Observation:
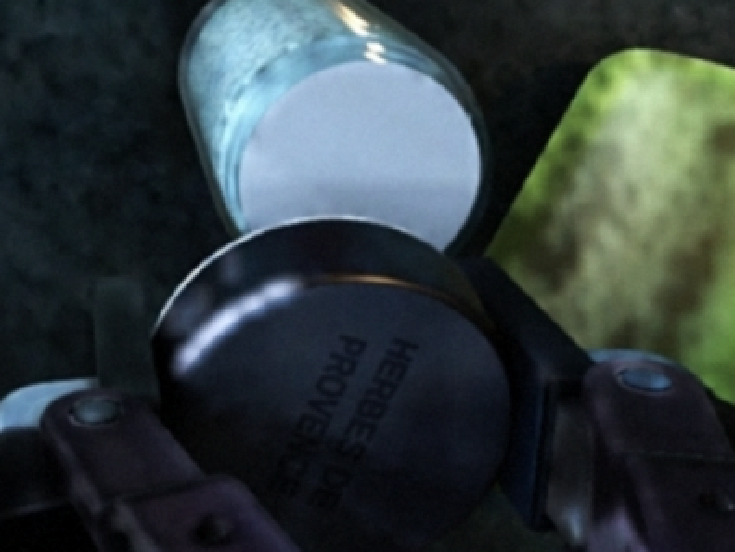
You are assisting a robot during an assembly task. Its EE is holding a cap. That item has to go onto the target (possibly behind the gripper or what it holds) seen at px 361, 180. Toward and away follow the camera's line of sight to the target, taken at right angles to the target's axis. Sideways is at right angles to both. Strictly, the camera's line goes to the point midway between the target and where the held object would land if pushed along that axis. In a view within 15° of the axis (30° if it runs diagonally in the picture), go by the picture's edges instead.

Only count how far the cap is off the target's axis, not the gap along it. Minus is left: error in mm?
-18.6 mm

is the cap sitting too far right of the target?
no

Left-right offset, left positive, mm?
18.6 mm

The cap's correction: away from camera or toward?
Toward the camera.

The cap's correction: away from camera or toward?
Toward the camera.

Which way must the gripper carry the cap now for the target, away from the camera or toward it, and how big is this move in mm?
Toward the camera, 7.9 mm.

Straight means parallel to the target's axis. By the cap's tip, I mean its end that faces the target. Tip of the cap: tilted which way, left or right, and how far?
3° to the right

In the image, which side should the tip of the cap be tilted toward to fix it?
Left

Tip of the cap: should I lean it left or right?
Left.

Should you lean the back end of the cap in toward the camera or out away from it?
toward

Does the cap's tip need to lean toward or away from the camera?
It needs to lean away from the camera.

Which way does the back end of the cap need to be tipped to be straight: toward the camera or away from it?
The back end needs to be tipped toward the camera.
